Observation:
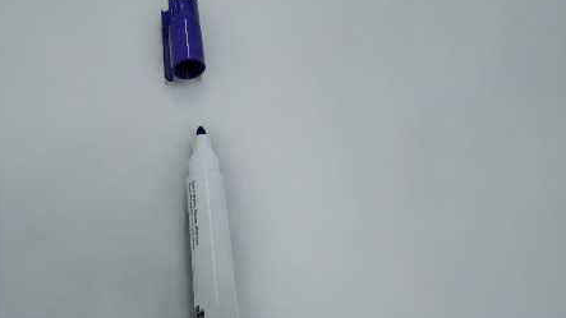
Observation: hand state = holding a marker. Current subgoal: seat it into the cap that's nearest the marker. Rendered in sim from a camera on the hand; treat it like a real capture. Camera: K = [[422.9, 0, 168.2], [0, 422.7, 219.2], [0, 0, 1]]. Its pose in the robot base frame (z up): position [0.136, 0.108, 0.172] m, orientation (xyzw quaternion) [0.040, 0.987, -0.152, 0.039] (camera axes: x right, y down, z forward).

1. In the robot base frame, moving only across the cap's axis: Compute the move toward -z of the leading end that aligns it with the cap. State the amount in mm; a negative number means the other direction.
-3.3

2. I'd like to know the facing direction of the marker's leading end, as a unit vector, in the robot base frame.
[-0.02, -0.98, -0.20]

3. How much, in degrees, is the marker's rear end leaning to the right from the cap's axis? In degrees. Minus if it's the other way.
-1

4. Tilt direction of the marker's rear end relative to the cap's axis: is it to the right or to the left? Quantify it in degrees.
1 degree left

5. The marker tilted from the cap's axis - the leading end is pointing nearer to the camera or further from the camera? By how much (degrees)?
12 degrees further

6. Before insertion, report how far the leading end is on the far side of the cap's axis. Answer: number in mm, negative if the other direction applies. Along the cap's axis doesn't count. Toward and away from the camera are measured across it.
3.3

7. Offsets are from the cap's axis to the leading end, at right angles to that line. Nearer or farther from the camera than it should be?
farther

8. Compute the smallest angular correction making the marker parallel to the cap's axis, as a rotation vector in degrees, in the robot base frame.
[-12, 0, 1]
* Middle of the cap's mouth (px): (188, 69)
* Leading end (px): (200, 126)
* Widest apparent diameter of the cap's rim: 29 px
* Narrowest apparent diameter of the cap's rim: 18 px
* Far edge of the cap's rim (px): (189, 78)
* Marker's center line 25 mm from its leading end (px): (204, 172)
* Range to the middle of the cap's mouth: 20.5 cm
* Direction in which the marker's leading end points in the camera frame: [-0.03, -0.87, 0.49]
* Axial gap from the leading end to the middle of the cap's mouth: 28.0 mm
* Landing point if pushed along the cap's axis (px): (195, 73)
